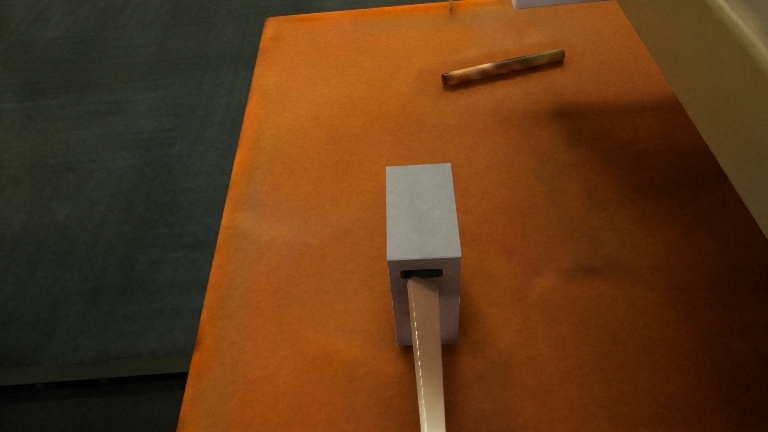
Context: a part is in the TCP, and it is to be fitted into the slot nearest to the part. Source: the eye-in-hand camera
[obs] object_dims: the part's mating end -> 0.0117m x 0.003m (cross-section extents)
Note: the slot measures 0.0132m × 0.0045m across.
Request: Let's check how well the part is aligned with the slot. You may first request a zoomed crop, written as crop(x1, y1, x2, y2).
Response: crop(340, 260, 510, 430)
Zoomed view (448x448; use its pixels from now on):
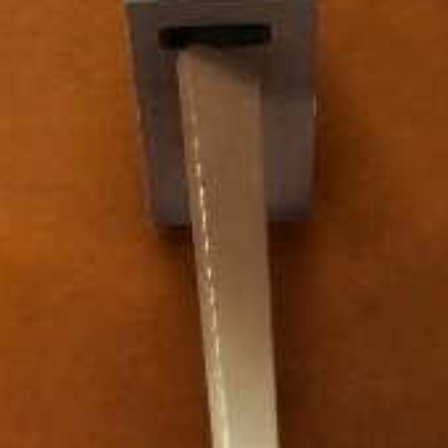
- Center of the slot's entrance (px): (214, 36)
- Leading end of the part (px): (217, 56)
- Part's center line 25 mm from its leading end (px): (227, 194)
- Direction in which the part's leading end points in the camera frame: [0.00, -0.60, 0.80]
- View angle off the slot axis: 55°
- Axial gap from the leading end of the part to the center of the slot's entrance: 3 mm
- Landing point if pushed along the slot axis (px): (216, 37)

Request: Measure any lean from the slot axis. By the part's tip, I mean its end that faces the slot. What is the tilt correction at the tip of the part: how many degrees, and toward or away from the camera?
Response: 12° toward the camera

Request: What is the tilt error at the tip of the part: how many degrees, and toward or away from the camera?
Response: 12° away from the camera

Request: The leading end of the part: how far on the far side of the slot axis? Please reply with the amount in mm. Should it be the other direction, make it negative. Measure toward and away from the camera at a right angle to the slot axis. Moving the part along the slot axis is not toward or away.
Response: 0

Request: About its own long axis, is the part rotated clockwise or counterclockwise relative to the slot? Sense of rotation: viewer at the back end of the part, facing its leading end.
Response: Clockwise

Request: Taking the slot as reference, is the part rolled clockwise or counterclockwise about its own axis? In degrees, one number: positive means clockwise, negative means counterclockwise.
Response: 28
